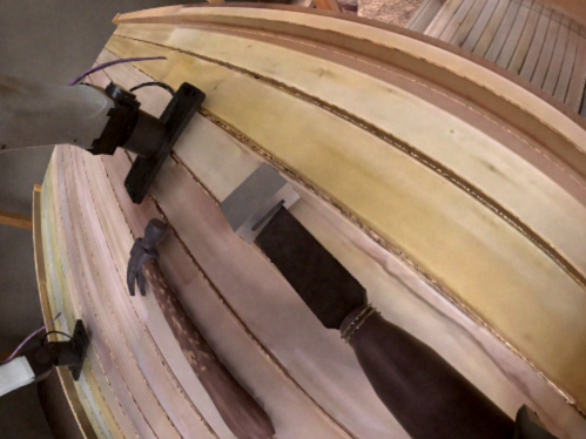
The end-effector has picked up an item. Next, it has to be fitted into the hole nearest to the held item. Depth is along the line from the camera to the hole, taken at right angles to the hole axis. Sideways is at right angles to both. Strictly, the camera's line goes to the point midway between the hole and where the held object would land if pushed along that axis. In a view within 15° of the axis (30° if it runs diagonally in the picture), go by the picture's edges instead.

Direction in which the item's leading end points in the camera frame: [-0.49, -0.47, 0.73]
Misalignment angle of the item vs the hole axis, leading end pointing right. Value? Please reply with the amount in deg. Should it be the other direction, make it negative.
-1.1
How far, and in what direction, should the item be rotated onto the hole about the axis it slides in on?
8.8 degrees clockwise
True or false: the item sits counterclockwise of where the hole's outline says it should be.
True.
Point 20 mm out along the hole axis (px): x=278, y=227
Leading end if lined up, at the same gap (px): x=270, y=217
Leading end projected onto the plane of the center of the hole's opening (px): x=266, y=219
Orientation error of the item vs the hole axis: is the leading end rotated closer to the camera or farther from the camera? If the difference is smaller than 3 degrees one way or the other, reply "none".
none
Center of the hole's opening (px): x=268, y=215
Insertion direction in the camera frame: [-0.48, -0.49, 0.73]
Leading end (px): x=268, y=222
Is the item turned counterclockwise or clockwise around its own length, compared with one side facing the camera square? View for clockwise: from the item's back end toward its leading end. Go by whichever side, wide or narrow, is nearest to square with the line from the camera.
Counterclockwise
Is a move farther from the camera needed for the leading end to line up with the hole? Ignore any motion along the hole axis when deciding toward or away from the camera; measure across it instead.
No
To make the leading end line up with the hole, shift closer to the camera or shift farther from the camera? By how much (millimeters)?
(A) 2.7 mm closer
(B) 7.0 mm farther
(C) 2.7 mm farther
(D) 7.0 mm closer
A
